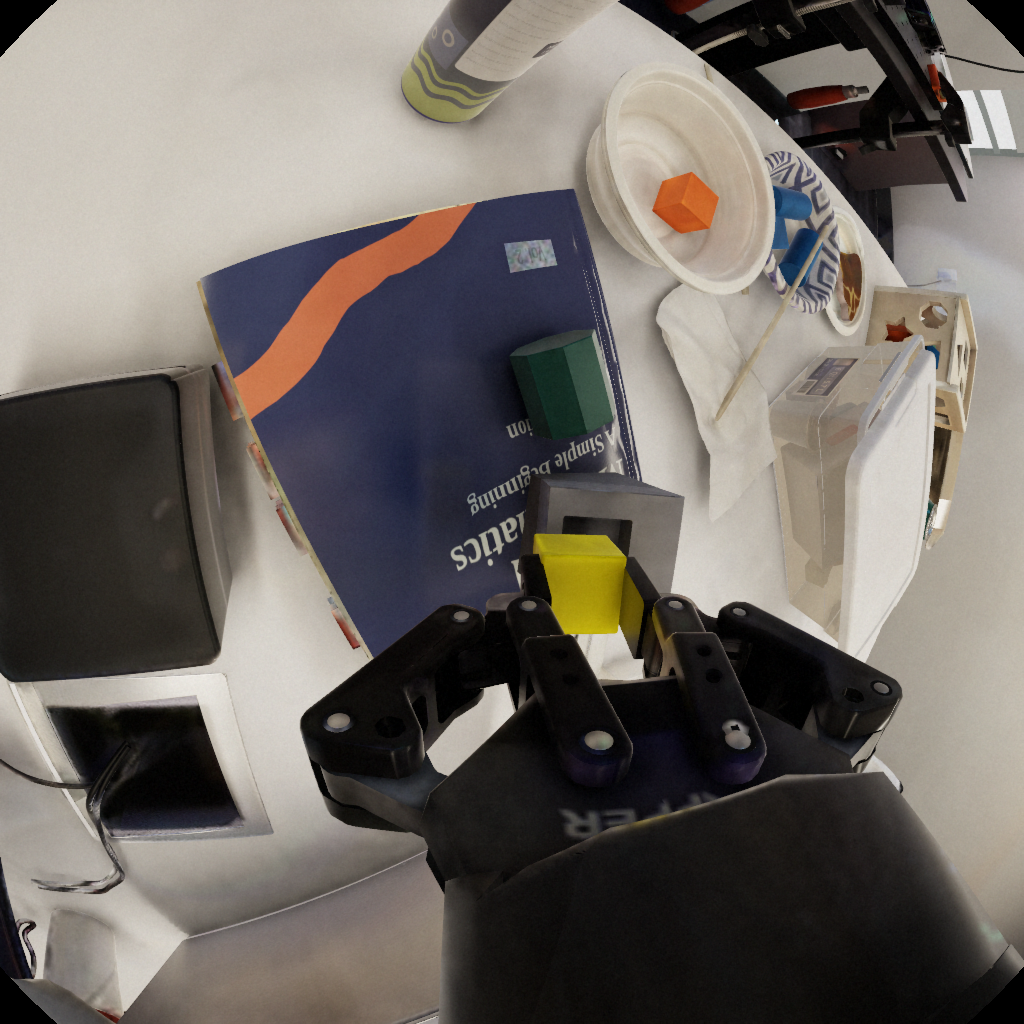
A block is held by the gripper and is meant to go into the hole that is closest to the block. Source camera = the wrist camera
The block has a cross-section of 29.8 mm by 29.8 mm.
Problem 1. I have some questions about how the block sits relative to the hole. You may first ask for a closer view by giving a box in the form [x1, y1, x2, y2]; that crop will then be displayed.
[440, 470, 690, 720]
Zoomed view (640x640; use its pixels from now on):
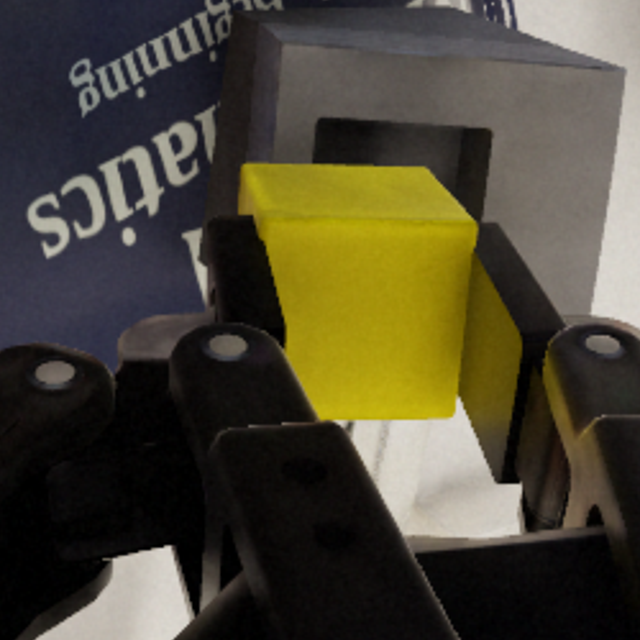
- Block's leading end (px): [328, 254]
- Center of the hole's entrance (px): [396, 211]
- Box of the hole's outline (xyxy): [298, 116, 493, 300]
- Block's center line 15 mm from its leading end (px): [345, 287]
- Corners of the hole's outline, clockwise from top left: [316, 116], [493, 128], [470, 300], [298, 293]
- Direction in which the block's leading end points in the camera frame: [-0.05, -0.21, 0.98]
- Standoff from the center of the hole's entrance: 12.7 mm
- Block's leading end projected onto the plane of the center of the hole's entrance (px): [315, 232]
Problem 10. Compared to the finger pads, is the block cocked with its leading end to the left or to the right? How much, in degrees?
0.9° left
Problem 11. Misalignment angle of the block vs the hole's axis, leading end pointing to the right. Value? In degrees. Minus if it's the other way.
+0.3
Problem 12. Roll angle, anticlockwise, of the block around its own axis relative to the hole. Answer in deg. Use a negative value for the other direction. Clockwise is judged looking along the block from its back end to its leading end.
+2.3
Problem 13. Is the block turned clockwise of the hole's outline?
No.
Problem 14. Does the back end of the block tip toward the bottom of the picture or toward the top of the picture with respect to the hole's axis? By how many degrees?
2.5° down
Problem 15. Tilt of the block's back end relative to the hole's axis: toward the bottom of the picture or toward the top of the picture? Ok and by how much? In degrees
2.5° down
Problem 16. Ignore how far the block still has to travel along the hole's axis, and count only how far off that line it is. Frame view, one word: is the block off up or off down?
down
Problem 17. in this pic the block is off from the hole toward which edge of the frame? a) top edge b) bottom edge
b
